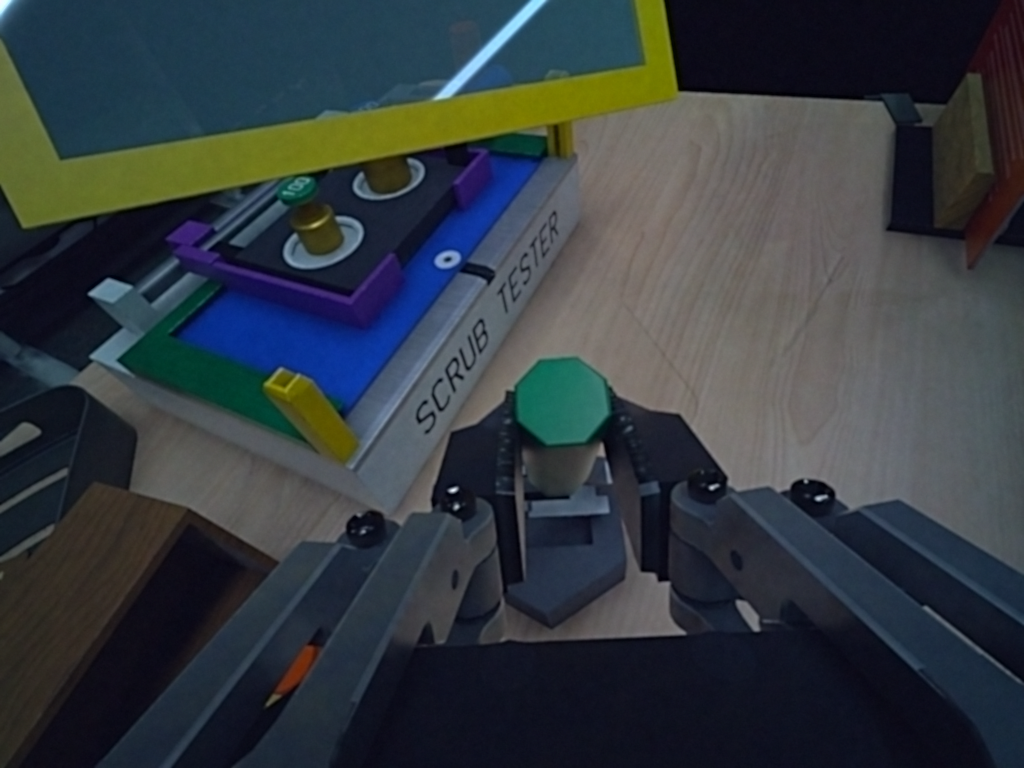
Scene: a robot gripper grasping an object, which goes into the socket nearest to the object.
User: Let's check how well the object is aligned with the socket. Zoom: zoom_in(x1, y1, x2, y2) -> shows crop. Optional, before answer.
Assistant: zoom_in(250, 230, 760, 740)
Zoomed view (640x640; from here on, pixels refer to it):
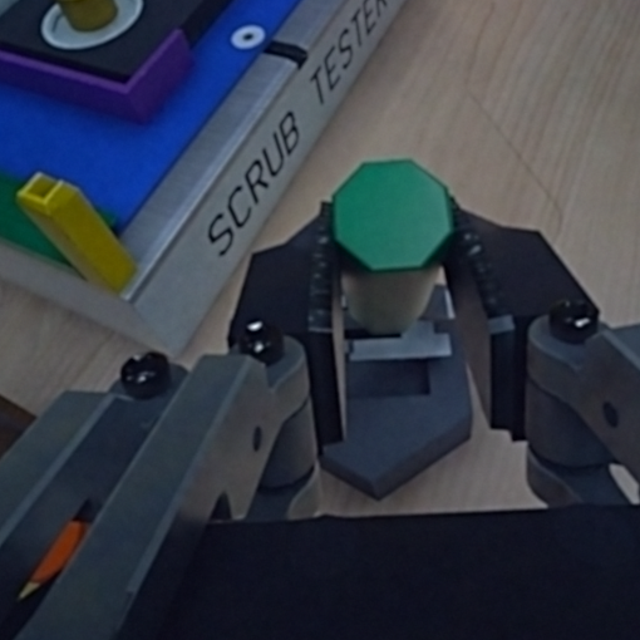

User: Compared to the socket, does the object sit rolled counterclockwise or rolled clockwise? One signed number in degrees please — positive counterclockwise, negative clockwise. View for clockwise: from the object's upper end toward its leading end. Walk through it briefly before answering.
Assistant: Across its leading end, its midline runs from (325, 327) to (446, 319)
Matched to the socket, that would run from (325, 326) to (446, 320)
So it's rolled about 1° counterclockwise
Final answer: 1

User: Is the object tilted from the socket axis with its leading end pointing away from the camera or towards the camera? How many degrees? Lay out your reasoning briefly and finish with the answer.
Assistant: If it were straight, the object would be seen about 26° from end-on
It's seen about 9° from end-on
Its upper end leans 26 - 9 = 17° towards the camera, so its leading end points away from the camera
Final answer: 17° away

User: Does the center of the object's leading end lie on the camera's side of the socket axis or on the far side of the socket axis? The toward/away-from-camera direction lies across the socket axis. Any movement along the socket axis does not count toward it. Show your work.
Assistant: Leading end at (385, 323), socket at (366, 361)
Gap along the axis ≈ 17.3 mm
Pushed straight in, it lands at (389, 344)
Its miss has a component of 12.0 px away from the camera
Scale that way ≈ 2.66 px/mm
Offset = 12.0 / 2.66 = 4.5 mm
Final answer: far side

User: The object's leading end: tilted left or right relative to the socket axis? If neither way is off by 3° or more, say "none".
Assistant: none

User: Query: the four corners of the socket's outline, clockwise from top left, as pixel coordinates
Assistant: (307, 331), (423, 323), (431, 394), (305, 401)

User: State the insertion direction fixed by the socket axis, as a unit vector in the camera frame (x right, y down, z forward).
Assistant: [0.15, 0.60, 0.78]

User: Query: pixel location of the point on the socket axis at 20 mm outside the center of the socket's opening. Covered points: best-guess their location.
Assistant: (360, 338)

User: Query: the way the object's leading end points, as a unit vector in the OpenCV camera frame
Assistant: [0.07, 0.36, 0.93]

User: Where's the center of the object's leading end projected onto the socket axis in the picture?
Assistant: (361, 341)
